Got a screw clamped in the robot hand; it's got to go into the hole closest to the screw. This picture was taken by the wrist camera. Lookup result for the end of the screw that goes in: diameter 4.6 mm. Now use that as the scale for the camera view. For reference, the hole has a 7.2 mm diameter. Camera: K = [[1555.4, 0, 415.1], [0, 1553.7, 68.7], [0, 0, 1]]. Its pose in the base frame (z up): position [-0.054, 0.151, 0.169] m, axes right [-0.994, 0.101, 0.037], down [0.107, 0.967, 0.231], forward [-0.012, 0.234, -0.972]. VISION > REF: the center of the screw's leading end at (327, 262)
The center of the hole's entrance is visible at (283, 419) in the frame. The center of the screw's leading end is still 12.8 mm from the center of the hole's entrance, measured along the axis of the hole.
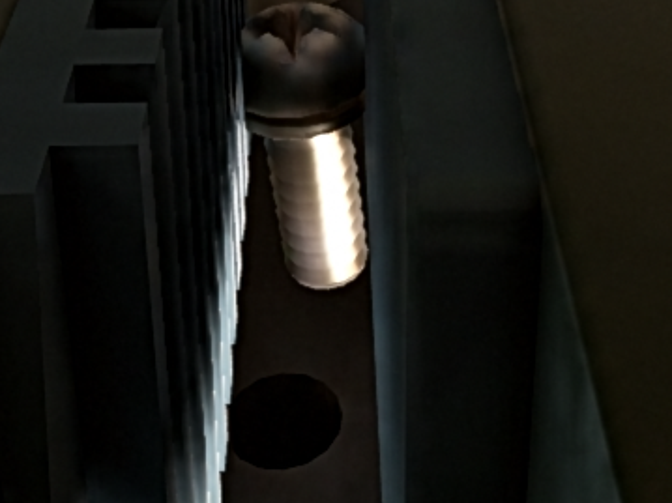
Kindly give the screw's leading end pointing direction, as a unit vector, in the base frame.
[0.00, 0.92, -0.40]
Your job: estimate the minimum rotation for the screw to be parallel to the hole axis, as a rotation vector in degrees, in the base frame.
[-3, 0, -1]
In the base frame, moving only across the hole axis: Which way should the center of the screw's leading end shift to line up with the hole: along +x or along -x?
+x
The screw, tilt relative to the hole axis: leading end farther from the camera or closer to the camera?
Closer
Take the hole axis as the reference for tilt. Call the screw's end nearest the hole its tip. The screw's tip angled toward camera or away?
toward
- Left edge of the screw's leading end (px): (285, 269)
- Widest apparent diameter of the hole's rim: 120 px
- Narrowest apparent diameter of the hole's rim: 94 px
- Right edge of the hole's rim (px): (342, 409)
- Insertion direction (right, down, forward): [0.06, 0.77, 0.64]
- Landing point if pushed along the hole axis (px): (346, 405)
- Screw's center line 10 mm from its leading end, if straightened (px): (309, 129)
